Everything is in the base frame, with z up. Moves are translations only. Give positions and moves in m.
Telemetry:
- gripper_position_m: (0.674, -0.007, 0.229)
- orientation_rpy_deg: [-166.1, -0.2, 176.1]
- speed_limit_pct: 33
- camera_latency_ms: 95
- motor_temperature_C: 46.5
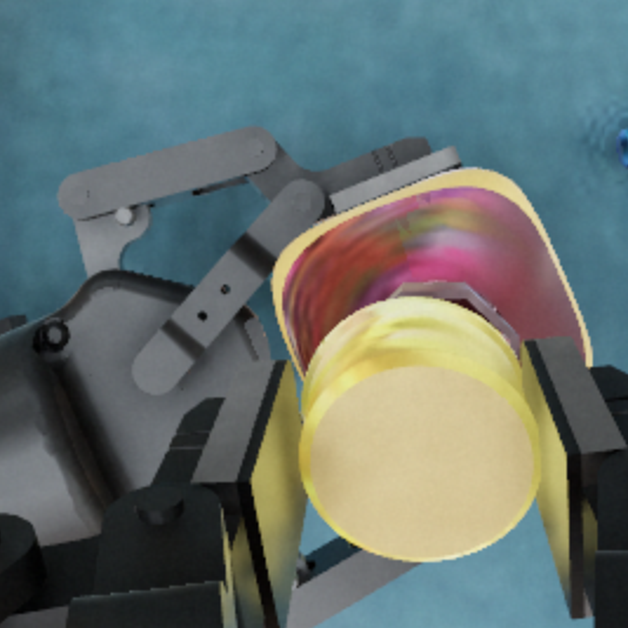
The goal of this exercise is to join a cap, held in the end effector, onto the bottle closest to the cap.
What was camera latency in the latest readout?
95 ms
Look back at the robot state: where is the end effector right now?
(0.674, -0.007, 0.229)
